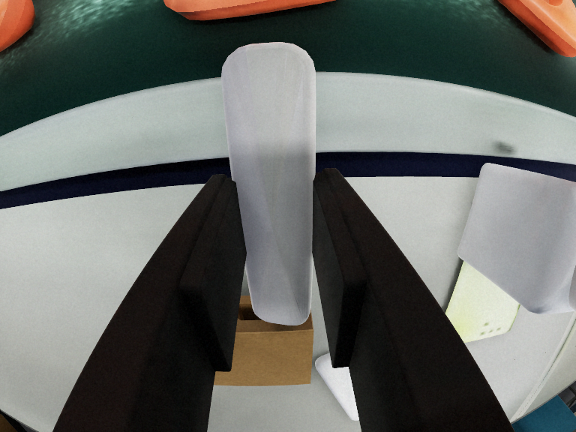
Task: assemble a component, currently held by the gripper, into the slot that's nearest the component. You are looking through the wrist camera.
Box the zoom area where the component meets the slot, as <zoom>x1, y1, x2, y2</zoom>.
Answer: <zoom>100, 92, 440, 432</zoom>
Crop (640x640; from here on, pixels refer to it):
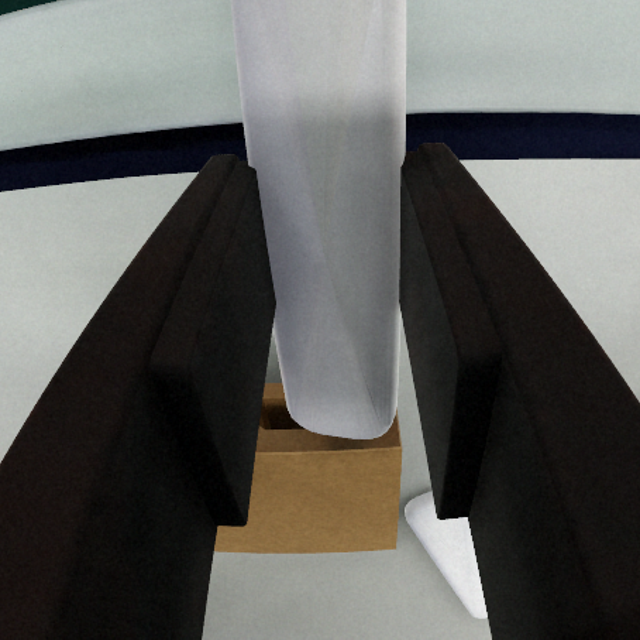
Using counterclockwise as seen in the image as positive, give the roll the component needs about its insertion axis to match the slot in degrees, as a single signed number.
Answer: 13
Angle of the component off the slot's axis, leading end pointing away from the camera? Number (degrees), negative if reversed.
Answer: 1
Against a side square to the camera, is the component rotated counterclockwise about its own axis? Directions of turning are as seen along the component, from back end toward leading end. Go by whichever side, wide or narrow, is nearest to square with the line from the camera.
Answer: No
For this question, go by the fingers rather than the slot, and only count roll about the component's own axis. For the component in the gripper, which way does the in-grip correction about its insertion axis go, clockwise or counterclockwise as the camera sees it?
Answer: counterclockwise
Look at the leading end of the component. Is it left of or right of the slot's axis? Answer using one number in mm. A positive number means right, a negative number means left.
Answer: 6.8
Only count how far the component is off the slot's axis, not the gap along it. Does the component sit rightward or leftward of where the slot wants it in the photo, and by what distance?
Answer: Rightward, 6.8 mm
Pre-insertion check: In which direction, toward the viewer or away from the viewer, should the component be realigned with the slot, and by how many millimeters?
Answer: Away from the viewer, 10.5 mm
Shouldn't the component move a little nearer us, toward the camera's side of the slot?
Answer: No
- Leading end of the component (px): [342, 427]
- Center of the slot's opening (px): [307, 412]
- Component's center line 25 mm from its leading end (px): [336, 336]
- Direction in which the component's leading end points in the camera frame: [0.03, 0.85, 0.53]
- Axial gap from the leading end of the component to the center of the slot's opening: 6.6 mm
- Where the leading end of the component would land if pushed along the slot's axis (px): [344, 447]
